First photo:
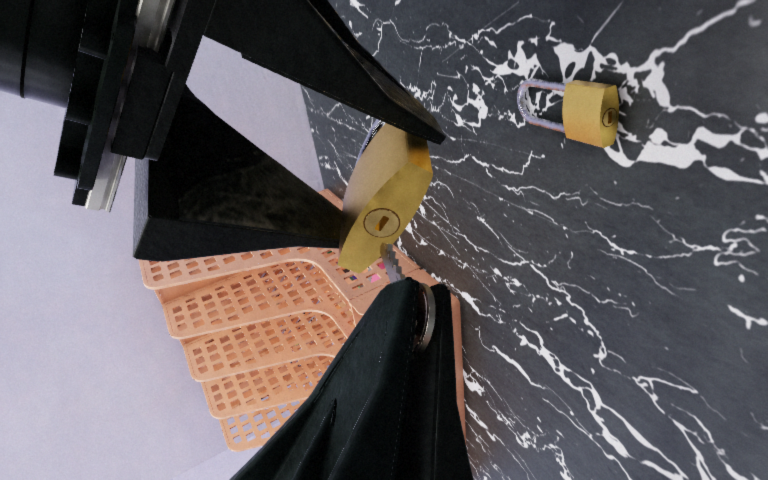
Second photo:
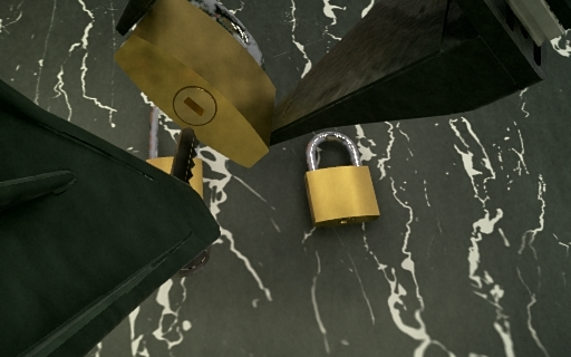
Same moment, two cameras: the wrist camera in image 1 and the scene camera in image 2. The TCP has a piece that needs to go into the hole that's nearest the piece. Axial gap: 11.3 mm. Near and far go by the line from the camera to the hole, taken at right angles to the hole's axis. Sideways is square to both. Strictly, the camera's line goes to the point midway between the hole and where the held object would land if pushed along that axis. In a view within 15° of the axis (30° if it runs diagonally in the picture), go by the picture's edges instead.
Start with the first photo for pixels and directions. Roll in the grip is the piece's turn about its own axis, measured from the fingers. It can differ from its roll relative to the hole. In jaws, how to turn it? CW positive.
+12.3°

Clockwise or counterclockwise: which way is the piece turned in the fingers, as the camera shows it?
counterclockwise

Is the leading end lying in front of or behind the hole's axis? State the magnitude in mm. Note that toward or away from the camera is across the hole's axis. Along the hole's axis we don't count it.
in front, 0.5 mm

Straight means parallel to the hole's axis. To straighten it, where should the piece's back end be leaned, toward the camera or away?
It should be leaned away from the camera.

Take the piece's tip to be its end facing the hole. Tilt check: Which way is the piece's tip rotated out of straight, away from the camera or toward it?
The tip is rotated 3.8° away from the camera.

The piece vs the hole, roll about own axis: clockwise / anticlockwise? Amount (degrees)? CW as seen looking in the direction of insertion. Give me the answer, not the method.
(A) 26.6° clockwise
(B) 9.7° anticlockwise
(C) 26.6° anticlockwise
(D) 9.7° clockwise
B
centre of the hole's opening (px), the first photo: (381, 223)
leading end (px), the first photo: (383, 245)
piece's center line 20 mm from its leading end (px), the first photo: (399, 287)
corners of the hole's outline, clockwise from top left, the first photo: (383, 215), (389, 218), (380, 231), (373, 229)
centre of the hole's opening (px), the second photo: (194, 106)
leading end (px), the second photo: (188, 129)
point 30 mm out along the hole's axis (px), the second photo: (172, 170)
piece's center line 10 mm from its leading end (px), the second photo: (183, 158)
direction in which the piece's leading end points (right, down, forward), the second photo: [0.02, -0.74, 0.68]
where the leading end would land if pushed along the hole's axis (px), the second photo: (196, 108)
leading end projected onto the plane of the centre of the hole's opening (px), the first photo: (382, 222)

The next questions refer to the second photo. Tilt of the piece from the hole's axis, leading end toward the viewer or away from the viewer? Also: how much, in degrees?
toward, 10.9°

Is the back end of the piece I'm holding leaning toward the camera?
No.
